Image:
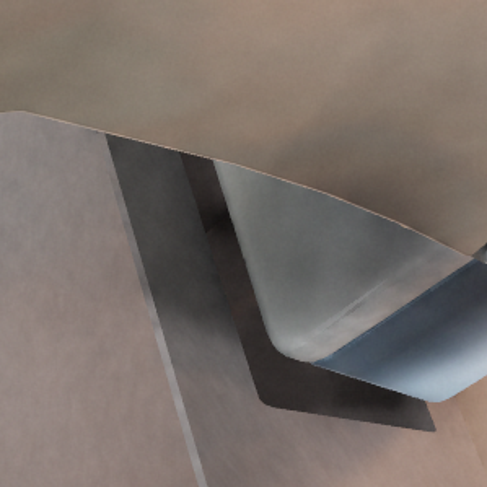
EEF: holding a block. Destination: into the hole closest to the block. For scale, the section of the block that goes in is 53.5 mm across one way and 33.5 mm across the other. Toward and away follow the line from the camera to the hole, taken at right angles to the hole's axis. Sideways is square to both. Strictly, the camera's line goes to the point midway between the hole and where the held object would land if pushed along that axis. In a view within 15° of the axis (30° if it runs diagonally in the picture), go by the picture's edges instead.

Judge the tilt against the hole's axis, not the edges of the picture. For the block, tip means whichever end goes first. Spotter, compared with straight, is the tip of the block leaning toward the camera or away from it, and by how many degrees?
Toward the camera, 3.6°
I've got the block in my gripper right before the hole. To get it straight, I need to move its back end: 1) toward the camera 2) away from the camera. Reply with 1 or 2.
1
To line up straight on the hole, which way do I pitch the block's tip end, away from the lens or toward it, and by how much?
Away from the lens, 3.6°
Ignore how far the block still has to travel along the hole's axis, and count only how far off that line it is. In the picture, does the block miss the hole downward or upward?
It misses upward in the picture.
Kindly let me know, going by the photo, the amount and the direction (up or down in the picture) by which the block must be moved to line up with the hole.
Down, 2.1 mm
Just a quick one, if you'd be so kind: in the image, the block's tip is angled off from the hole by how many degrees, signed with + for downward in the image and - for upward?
-3.2°
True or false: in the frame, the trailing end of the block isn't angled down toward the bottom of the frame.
False
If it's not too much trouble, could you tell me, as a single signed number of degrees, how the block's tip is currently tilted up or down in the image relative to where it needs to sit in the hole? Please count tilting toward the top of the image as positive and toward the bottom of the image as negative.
+3.2°
